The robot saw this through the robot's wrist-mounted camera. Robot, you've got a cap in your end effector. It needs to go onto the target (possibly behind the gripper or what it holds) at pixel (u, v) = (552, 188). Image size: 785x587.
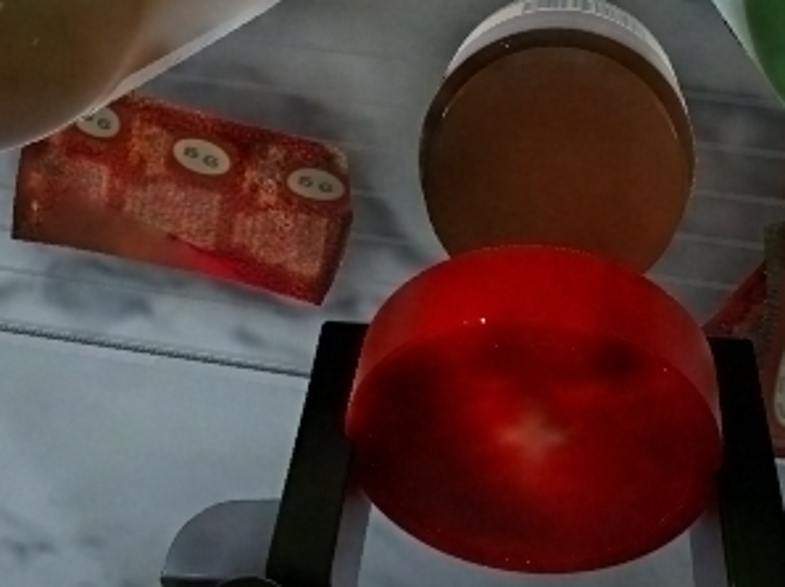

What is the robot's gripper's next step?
Swing the cap's tail end 16 degrees to the near side, pivoting on its leading end. Shift the cap 14.1 mm to the near side. Then guide it straight on.
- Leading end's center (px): (535, 382)
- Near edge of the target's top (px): (564, 59)
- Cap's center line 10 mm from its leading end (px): (531, 443)
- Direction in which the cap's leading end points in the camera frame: [0.11, -0.57, 0.81]
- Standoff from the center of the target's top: 34.2 mm
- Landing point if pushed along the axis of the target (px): (545, 273)
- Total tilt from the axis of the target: 16 degrees
